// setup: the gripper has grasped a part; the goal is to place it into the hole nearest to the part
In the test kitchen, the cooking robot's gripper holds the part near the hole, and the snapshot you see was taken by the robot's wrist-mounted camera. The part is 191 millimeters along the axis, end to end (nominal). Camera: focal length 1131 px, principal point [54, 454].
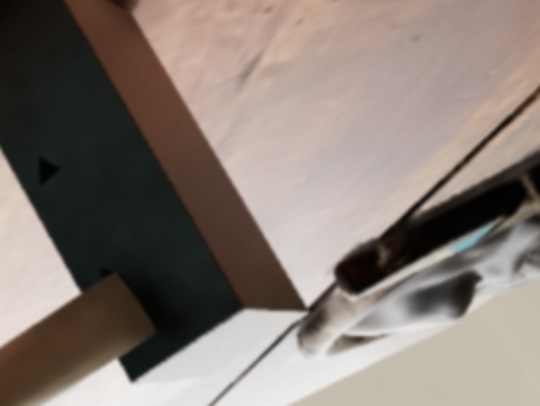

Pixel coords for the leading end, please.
[136, 301]
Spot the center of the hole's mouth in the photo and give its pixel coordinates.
[119, 298]
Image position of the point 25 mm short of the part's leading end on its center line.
[93, 329]
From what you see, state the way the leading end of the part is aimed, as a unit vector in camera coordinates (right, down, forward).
[0.34, -0.30, 0.89]
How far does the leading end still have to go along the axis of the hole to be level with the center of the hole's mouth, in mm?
2 mm
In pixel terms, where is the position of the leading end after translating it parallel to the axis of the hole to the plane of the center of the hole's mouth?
[140, 301]
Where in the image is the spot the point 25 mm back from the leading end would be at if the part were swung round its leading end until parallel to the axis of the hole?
[72, 298]
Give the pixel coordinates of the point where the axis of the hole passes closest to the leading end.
[115, 298]
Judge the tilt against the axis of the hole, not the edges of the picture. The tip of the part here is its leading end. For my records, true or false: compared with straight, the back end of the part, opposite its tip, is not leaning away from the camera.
True
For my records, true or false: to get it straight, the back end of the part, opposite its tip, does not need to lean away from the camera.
False
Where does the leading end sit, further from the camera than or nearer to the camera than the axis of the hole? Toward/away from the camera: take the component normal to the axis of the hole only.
Nearer
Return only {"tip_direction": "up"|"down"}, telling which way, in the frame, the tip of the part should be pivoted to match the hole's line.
{"tip_direction": "down"}
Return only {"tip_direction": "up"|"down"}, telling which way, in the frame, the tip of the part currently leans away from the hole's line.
{"tip_direction": "up"}
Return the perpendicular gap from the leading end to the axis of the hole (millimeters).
4 mm
